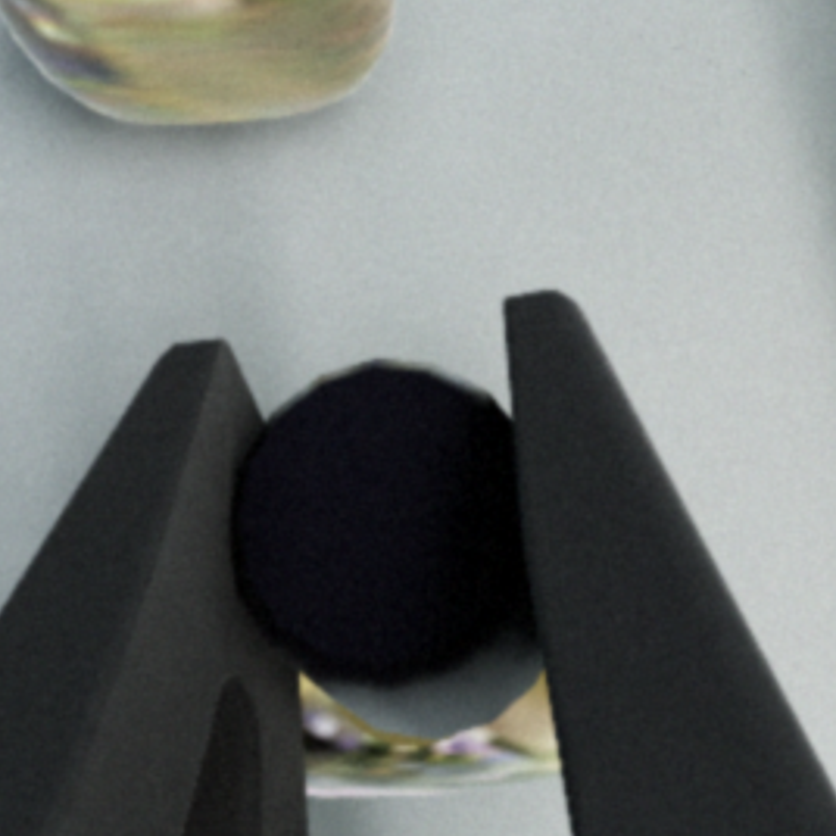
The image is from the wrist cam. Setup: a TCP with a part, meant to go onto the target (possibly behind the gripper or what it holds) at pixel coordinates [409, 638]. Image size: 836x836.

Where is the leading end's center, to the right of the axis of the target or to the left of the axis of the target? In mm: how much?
Right, 1 mm
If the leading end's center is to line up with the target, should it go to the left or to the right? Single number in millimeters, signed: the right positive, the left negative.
-1
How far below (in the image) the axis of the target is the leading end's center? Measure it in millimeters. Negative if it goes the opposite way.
-3
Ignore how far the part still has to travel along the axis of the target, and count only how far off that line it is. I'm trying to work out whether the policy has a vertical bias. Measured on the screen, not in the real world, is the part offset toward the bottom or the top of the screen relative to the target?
Top
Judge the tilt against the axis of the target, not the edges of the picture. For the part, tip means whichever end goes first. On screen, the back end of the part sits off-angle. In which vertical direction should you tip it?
Down
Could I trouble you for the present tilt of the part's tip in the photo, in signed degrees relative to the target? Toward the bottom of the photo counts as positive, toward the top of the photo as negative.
+13°
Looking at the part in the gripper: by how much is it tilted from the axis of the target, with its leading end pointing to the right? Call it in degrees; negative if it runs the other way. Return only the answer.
+10
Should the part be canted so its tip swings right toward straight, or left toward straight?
Left
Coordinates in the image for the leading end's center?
(426, 582)
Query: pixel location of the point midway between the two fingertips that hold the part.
(387, 380)
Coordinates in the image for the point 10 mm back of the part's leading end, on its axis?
(393, 530)
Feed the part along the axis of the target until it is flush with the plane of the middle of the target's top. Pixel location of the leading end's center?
(424, 585)
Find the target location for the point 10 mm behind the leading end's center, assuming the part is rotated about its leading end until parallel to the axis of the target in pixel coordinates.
(429, 580)
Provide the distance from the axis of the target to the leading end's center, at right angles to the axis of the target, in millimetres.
3 mm
